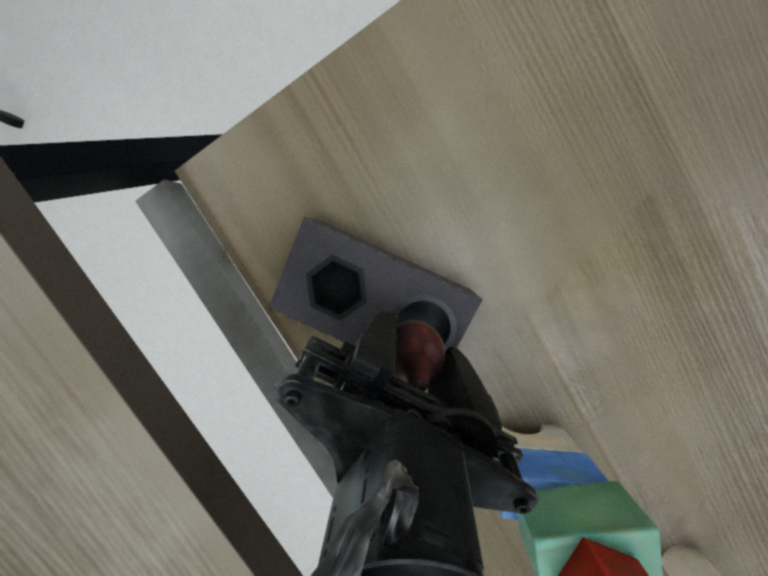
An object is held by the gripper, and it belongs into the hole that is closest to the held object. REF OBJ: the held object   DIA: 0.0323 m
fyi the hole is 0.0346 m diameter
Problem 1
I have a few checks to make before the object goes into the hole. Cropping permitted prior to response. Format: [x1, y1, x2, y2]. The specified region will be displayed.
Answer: [340, 240, 510, 410]
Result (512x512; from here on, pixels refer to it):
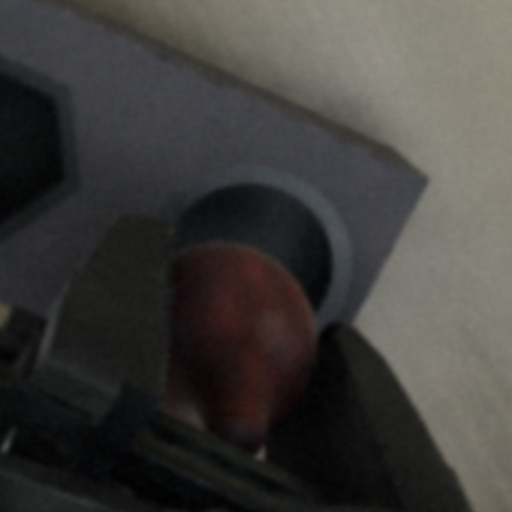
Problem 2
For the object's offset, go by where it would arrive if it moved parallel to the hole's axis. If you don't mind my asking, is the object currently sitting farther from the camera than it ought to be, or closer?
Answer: farther
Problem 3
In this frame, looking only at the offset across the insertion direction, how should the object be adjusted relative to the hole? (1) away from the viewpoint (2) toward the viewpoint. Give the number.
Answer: 2
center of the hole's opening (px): (248, 265)
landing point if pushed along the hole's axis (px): (216, 273)
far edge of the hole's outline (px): (254, 344)
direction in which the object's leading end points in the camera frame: [0.02, -0.30, 0.95]
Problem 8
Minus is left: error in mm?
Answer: -6.6 mm
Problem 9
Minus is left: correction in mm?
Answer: 6.6 mm
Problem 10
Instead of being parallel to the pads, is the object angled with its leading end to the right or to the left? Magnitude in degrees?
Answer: left, 0.2°
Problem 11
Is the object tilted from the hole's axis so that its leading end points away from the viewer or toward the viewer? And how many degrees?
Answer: toward, 8.2°
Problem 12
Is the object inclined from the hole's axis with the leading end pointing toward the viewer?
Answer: yes
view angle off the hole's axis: 17.0°
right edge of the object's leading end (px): (297, 305)
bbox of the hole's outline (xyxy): [164, 183, 333, 344]
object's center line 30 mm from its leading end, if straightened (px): (219, 380)
